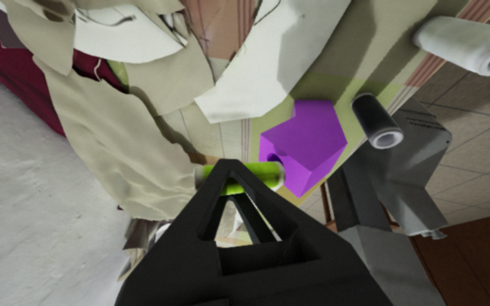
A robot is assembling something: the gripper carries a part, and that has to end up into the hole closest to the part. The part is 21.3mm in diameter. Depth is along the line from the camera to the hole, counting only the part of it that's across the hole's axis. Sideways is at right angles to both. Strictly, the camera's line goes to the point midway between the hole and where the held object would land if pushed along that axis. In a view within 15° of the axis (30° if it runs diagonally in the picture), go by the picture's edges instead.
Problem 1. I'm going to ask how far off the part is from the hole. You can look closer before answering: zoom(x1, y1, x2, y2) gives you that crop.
zoom(160, 116, 350, 306)
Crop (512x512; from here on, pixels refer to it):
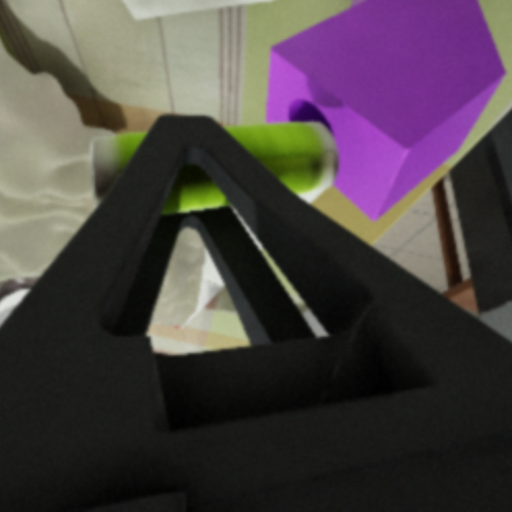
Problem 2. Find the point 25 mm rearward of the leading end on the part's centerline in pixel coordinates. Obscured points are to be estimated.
[244, 163]
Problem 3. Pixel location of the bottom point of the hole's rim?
[329, 154]
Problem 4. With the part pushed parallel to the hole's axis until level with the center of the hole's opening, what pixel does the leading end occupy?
[343, 138]
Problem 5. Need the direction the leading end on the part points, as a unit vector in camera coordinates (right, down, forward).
[0.93, -0.04, 0.37]
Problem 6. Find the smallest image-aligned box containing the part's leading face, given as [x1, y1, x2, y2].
[301, 121, 340, 189]
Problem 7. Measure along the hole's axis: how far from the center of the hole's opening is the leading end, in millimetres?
11 mm
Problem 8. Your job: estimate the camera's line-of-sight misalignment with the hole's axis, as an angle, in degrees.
58
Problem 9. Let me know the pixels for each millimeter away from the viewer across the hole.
1.5
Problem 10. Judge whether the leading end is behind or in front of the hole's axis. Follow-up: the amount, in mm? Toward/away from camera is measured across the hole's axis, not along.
12 mm in front
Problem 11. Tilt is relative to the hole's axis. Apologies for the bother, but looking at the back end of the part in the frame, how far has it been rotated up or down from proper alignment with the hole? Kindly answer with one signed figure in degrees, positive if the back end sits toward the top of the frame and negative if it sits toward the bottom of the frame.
+23°
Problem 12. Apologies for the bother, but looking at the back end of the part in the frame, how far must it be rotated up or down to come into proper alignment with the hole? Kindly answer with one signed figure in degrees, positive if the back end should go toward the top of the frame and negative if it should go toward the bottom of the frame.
-23°
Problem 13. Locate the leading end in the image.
[319, 155]
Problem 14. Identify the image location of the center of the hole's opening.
[310, 127]
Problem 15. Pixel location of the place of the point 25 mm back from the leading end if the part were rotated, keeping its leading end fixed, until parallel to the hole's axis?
[255, 199]
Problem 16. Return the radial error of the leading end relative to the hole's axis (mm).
15
